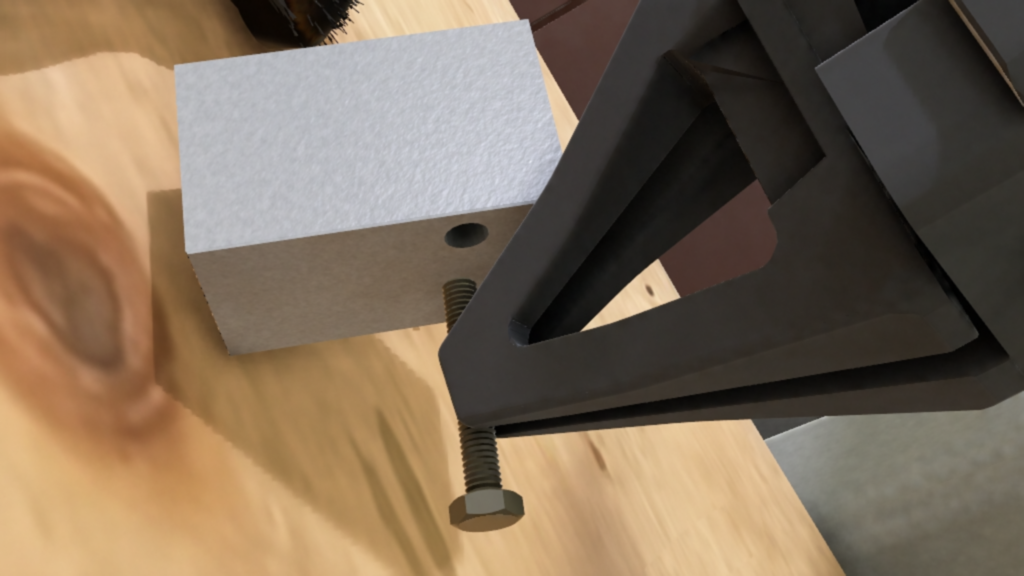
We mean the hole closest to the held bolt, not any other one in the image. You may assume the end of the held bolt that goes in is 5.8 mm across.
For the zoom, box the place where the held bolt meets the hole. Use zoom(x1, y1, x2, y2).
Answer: zoom(380, 150, 560, 330)
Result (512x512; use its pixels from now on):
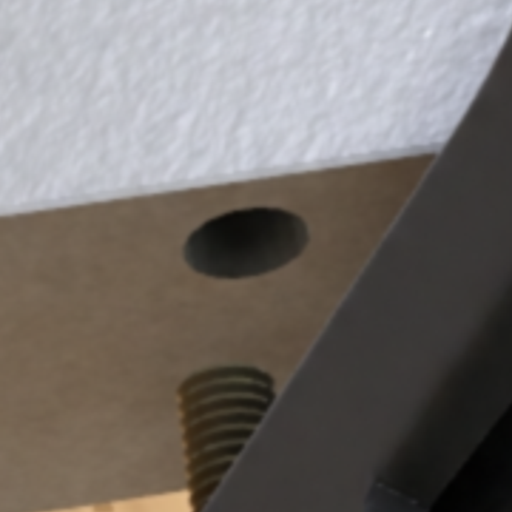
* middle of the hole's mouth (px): (246, 243)
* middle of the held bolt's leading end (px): (224, 382)
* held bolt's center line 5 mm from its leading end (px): (234, 458)
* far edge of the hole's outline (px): (252, 276)
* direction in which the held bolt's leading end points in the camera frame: [-0.13, -0.89, 0.44]
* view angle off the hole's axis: 58 deg
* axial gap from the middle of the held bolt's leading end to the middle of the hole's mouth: 12 mm
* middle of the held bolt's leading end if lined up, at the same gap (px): (278, 405)
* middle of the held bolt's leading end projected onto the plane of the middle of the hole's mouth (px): (193, 217)

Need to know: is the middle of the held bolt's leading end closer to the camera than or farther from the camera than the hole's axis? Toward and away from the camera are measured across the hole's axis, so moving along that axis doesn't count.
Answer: closer

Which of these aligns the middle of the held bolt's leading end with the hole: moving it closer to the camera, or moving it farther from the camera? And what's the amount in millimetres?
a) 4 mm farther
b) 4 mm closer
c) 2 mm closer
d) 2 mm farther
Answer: a

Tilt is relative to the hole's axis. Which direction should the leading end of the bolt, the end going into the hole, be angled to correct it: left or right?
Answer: left

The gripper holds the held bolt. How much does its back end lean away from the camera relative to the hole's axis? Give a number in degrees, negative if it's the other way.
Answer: 3

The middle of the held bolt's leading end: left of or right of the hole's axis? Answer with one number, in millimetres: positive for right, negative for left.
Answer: -3

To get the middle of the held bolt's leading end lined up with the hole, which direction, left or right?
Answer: right
